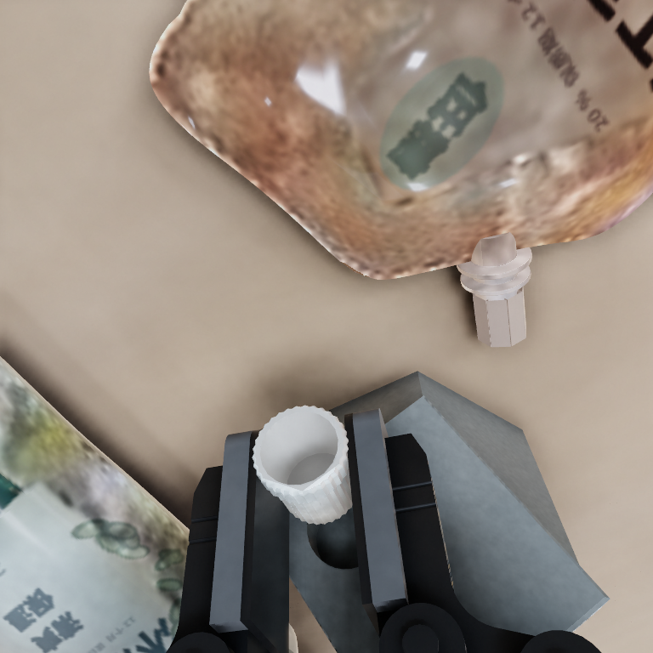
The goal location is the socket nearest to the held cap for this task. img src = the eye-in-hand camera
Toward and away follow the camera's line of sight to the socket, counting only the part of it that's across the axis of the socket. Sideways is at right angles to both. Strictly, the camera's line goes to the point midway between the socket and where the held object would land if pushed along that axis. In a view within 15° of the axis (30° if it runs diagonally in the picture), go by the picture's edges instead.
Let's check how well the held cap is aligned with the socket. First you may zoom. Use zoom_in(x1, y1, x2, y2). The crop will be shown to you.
zoom_in(220, 390, 430, 600)
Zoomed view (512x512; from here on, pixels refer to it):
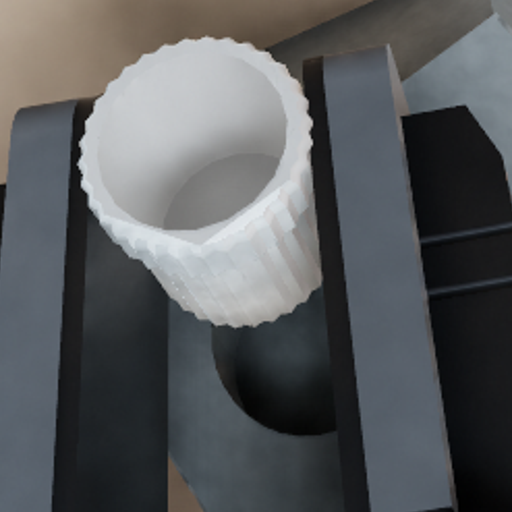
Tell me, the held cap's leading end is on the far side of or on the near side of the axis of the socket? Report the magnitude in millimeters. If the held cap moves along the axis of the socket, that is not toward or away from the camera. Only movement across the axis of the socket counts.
far side, 4.6 mm
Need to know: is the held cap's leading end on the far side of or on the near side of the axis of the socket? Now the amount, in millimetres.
far side, 4.6 mm
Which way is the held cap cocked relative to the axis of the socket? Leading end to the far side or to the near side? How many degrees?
near side, 7°
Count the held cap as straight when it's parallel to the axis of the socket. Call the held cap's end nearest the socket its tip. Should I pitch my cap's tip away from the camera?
Yes.
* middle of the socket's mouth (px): [305, 334]
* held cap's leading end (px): [248, 237]
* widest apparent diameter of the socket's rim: 198 px
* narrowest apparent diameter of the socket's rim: 189 px
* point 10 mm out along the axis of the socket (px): [286, 303]
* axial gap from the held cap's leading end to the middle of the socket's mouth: 15.6 mm
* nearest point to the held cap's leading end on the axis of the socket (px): [275, 284]
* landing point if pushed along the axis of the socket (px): [280, 291]
